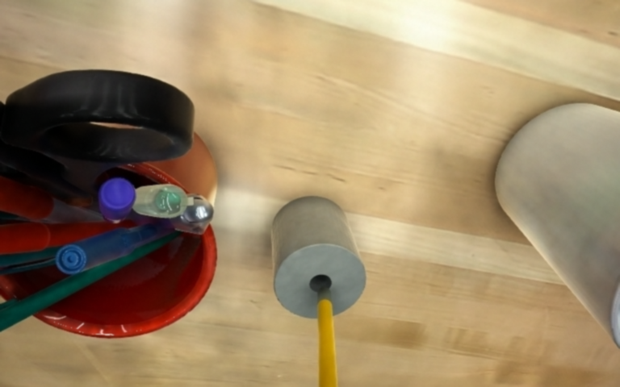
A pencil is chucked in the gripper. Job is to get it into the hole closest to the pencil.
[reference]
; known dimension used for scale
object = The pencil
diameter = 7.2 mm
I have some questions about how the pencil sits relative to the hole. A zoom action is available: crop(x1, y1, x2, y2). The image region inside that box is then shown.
crop(290, 270, 390, 370)
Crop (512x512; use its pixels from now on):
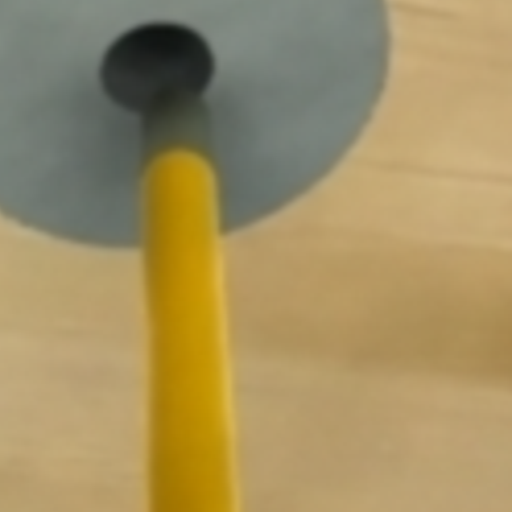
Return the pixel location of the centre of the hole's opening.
(157, 69)
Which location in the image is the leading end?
(175, 109)
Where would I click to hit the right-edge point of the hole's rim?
(213, 57)
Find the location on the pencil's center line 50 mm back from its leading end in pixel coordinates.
(187, 402)
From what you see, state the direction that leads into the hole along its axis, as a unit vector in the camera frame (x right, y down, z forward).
[-0.10, -0.45, 0.89]
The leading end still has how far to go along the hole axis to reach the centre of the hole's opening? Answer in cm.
0.2 cm
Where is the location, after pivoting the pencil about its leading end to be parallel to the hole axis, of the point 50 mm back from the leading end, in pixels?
(253, 493)
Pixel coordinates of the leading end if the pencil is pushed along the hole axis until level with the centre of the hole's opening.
(173, 97)
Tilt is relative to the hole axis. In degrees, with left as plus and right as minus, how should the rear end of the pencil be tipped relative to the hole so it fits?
-4°
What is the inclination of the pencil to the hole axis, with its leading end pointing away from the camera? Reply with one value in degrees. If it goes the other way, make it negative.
12
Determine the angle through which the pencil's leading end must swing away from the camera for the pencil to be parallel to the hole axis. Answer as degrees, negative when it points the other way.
-12
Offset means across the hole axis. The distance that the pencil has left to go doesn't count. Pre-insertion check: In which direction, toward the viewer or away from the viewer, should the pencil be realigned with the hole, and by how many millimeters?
Toward the viewer, 4 mm
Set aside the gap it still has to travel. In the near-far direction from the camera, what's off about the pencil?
It's too far from the camera.
